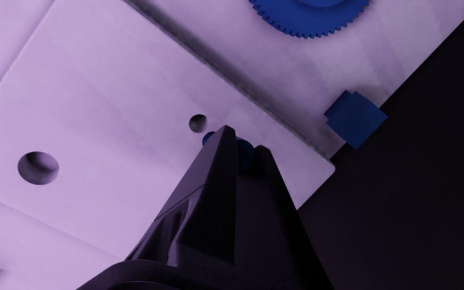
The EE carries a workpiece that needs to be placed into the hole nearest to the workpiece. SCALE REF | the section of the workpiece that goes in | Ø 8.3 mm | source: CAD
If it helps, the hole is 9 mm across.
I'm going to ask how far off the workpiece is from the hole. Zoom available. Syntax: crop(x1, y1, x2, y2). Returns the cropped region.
crop(150, 90, 250, 190)
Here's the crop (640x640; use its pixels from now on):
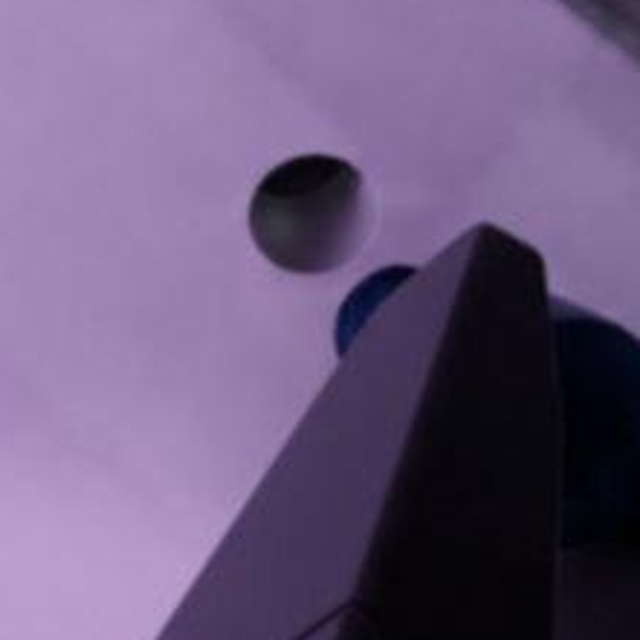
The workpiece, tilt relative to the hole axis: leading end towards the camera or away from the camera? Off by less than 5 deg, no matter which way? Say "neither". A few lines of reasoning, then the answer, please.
Leading end at [393, 327]
20 mm back along its center line: [512, 397]
If it were straight, that would be at [447, 481]
The difference has a component of 50.9 px towards the camera
At about 15.35 px/mm, that's 50.9 / 15.35 = 3.3 mm
Its tail end leans asin(3.3 / 20) = 9° that way, so its leading end points away from the camera
=> Away
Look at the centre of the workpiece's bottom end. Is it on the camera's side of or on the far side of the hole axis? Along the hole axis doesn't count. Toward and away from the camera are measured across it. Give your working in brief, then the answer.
Leading end at [393, 327], hole at [314, 215]
Gap along the axis ≈ 22.3 mm
Pushed straight in, it lands at [345, 190]
Its miss has a component of 14.5 px towards the camera
Scale that way ≈ 12.94 px/mm
Offset = 14.5 / 12.94 = 1.1 mm
=> Camera's side
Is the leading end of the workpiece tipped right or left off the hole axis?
Left
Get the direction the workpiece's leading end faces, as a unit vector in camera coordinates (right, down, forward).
[-0.38, -0.20, 0.90]
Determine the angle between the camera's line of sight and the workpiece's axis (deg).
23 deg
